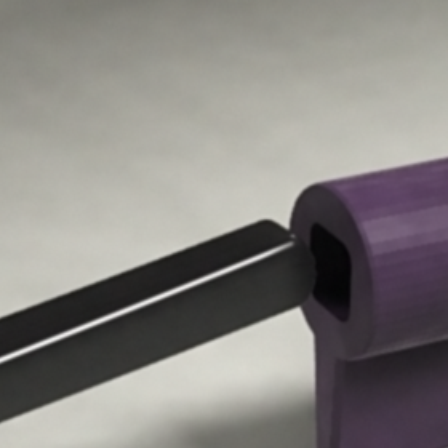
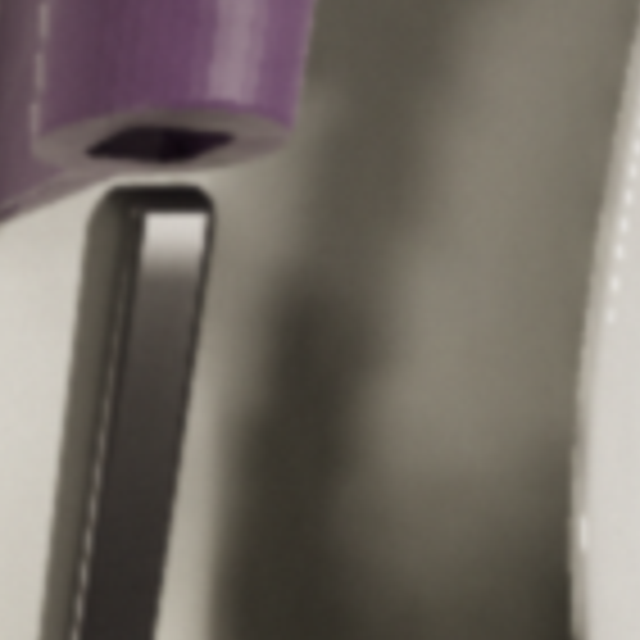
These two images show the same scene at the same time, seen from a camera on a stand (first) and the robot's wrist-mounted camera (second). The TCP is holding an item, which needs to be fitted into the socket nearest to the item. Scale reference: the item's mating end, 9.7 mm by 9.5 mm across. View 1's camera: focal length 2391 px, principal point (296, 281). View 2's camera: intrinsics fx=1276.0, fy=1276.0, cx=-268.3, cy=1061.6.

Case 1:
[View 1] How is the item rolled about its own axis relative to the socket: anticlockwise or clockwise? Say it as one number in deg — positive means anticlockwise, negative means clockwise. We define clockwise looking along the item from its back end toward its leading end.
2
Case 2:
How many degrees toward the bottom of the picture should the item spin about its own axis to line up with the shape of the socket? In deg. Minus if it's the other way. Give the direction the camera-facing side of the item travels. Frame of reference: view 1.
2
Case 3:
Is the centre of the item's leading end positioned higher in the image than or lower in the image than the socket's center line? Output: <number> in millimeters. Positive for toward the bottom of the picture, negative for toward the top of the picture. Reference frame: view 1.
-3
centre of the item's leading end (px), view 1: (301, 255)
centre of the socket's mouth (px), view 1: (329, 272)
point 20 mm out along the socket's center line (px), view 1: (182, 304)
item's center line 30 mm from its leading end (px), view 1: (83, 337)
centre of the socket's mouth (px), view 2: (158, 145)
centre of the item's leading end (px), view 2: (155, 183)
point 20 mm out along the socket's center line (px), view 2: (126, 398)
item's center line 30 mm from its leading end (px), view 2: (105, 547)
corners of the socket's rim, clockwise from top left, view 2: (75, 155), (134, 124), (246, 134), (179, 164)
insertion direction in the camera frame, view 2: [0.02, -0.92, -0.39]
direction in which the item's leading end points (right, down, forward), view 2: [-0.01, -0.85, -0.52]
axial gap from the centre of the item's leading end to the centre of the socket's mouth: 3 mm
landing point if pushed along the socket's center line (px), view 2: (161, 136)
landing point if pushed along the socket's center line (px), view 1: (325, 250)
